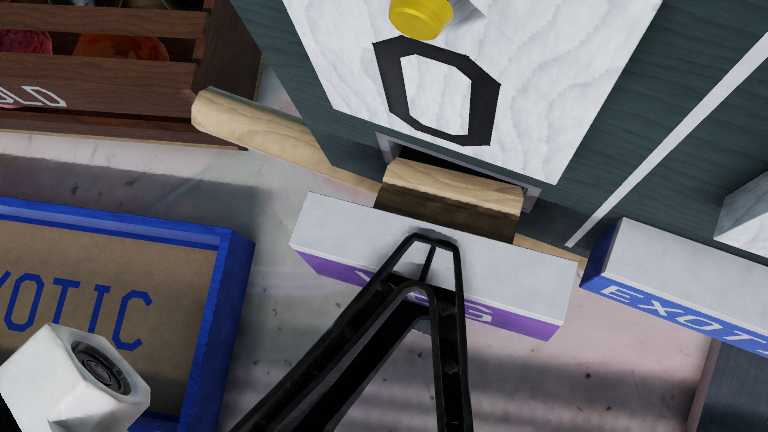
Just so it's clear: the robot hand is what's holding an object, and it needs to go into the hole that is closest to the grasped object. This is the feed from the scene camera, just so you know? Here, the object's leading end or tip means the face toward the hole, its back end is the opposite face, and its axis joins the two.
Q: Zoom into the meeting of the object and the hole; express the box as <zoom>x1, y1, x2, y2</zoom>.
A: <zoom>330, 110, 620, 400</zoom>
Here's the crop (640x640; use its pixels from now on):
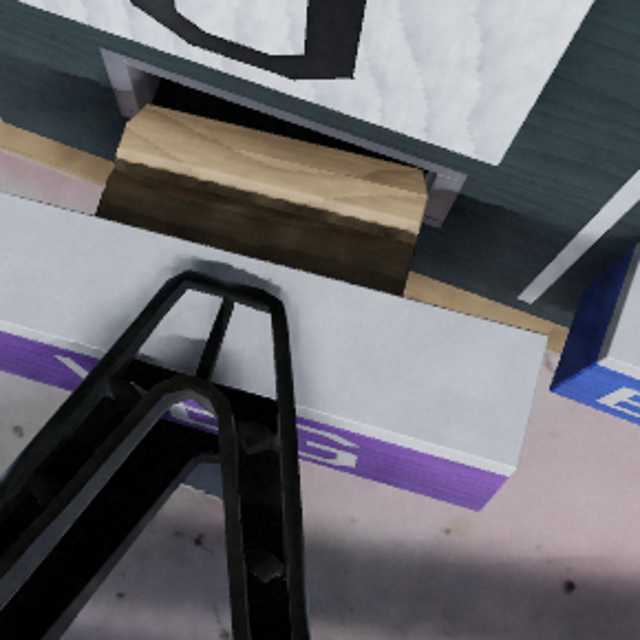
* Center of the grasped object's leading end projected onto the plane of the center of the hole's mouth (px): [289, 139]
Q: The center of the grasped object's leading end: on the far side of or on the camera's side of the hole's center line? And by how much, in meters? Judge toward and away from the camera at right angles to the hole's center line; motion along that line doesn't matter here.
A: 0.0030 m to the camera's side
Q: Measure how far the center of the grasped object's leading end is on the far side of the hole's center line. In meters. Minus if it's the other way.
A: -0.0030
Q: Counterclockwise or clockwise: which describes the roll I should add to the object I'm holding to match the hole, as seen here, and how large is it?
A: Clockwise, 3°.
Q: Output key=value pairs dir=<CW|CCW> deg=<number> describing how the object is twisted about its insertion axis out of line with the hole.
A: dir=CCW deg=3
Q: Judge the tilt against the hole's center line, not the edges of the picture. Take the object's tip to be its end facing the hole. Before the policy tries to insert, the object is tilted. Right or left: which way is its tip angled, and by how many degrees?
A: Left, 4 degrees
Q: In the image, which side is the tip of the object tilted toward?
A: Left
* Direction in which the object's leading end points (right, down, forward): [0.31, -0.91, 0.28]
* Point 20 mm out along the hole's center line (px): [225, 274]
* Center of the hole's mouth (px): [277, 141]
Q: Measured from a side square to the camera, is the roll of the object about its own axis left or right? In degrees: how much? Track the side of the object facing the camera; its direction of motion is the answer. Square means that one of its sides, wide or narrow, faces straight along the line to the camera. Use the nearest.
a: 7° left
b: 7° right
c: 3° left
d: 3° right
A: a
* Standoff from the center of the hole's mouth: 0.0026 m
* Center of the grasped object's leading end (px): [282, 157]
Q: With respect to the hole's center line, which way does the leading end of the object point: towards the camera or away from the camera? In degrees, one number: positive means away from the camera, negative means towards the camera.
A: 6
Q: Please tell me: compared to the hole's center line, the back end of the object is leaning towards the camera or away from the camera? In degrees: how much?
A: 6° towards
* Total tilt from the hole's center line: 7°
